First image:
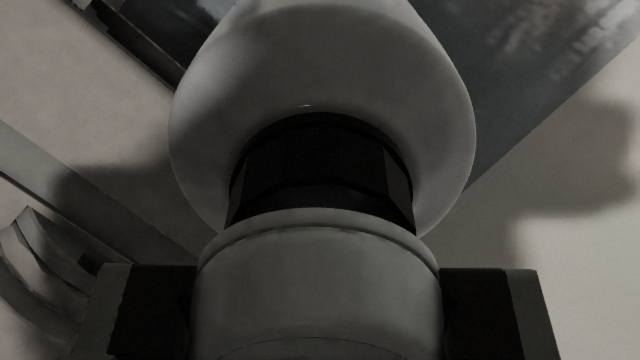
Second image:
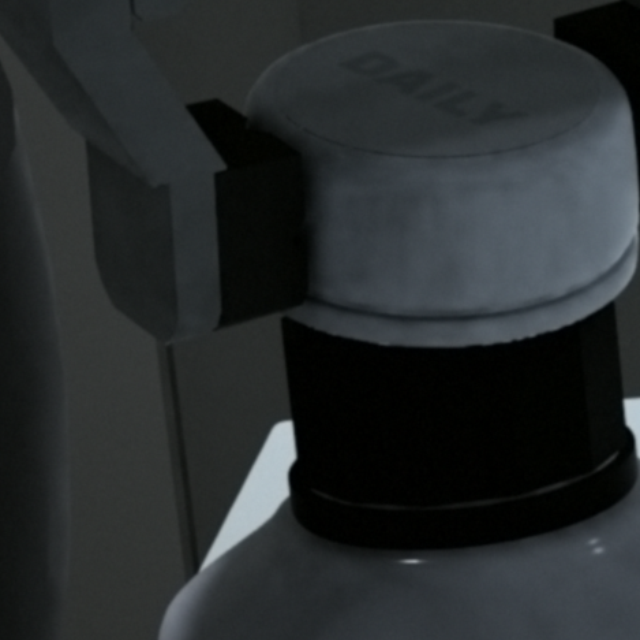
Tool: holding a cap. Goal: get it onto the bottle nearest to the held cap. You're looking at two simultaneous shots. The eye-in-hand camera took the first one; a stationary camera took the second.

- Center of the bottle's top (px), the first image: [320, 255]
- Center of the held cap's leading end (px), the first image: [317, 279]
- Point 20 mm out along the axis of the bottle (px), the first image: [319, 347]
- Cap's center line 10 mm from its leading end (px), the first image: [316, 333]
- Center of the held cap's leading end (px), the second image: [438, 257]
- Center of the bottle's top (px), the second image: [447, 310]
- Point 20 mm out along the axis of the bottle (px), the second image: [426, 119]
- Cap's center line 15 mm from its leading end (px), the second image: [438, 122]
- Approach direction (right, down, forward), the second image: [0.08, 0.96, 0.25]
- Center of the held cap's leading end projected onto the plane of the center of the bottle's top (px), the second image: [444, 311]
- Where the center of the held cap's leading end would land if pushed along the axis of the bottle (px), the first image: [318, 255]

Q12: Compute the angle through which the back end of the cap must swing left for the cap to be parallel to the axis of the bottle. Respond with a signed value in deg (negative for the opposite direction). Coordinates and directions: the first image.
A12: -0.5

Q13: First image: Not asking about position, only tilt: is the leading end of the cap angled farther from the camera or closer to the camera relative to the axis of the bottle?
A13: Closer
